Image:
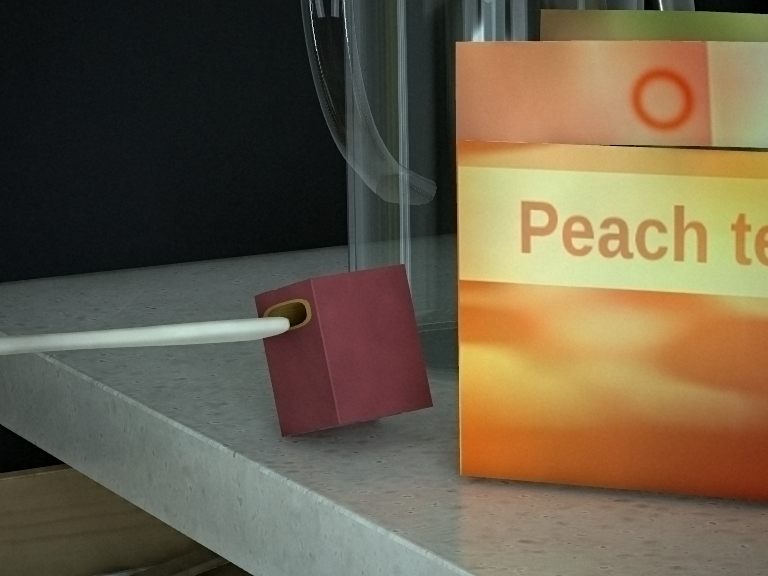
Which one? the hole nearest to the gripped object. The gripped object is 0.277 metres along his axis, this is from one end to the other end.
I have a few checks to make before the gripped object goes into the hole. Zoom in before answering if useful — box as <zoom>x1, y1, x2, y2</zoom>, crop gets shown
<zoom>70, 130, 400, 460</zoom>
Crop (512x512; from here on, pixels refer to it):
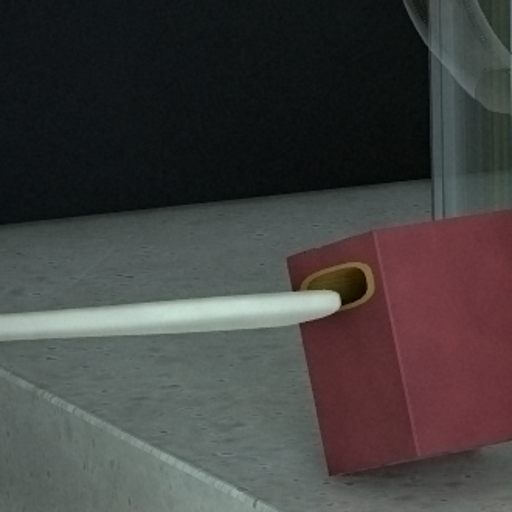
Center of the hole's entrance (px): x=336, y=288
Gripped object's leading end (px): x=310, y=307
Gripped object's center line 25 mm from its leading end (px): x=227, y=313
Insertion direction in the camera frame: [0.81, -0.13, 0.57]
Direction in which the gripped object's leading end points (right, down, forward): [0.66, -0.04, 0.75]
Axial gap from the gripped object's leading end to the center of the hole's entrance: 7.4 mm
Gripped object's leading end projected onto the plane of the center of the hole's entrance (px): x=339, y=303
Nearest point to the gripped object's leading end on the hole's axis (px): x=307, y=293
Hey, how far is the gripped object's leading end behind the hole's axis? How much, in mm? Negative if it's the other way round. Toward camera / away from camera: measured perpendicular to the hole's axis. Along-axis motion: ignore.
-0.3
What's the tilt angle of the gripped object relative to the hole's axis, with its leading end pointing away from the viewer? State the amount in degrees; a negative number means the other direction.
14
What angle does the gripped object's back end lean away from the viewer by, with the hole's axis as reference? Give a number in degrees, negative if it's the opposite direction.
-14
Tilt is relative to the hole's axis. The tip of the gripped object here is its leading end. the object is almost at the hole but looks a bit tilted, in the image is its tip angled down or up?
its tip is angled down.
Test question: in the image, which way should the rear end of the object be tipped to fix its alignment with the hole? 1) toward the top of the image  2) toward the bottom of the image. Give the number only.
2
